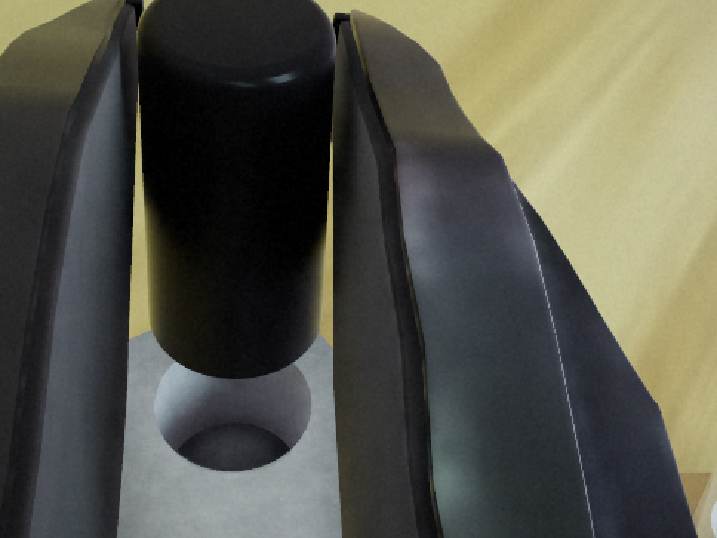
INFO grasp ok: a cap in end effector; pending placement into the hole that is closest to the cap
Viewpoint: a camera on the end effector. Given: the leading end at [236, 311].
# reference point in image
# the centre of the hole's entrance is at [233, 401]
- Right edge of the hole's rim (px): [311, 400]
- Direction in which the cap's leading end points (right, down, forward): [-0.08, 0.67, 0.73]
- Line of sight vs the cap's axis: 41°
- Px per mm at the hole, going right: 9.0
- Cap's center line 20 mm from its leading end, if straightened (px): [237, 146]
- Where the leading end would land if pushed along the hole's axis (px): [236, 416]

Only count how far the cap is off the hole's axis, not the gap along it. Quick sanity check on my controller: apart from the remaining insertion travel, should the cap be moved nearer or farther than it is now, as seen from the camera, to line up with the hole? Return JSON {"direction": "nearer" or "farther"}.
{"direction": "farther"}

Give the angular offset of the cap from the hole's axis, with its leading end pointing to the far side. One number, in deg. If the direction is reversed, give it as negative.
-1

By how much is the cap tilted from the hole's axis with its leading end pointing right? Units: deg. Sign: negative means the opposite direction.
0
